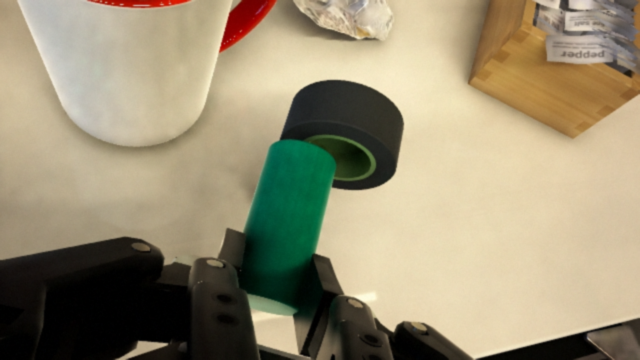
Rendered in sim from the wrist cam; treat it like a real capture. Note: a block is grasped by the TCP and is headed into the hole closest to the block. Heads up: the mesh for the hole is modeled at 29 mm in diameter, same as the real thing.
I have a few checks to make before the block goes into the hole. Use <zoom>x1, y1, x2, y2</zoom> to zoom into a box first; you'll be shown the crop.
<zoom>120, 40, 440, 360</zoom>
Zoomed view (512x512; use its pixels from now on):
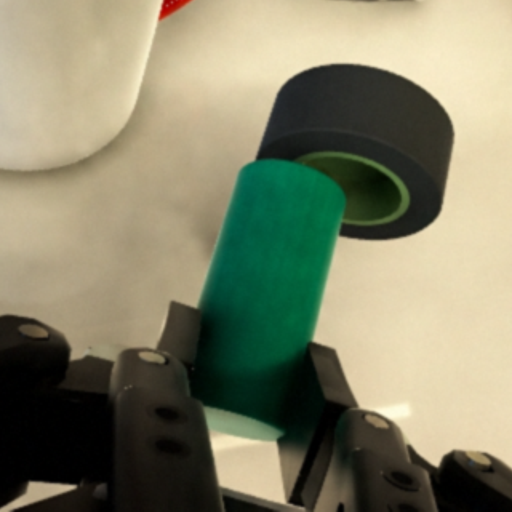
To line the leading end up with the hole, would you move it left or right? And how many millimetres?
13.6 mm right
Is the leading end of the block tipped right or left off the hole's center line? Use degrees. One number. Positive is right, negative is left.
-0.7
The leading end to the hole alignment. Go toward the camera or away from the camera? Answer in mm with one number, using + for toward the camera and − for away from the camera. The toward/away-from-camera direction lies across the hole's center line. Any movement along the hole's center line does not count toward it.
-2.5
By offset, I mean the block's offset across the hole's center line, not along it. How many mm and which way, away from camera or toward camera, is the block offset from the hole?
2.5 mm toward the camera.
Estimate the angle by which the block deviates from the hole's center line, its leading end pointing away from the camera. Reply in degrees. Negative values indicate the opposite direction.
-3.6
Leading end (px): (292,188)
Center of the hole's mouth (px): (346,190)
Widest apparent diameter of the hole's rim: 112 px
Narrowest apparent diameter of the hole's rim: 60 px
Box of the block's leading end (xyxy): [238, 157, 346, 215]
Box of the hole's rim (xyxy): [292, 156, 401, 221]
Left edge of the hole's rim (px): (292,175)
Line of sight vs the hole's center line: 57.6 degrees
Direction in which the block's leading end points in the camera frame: [0.22, -0.87, 0.44]
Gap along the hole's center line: 5.2 mm
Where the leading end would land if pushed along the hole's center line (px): (297,171)
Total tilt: 3.7 degrees
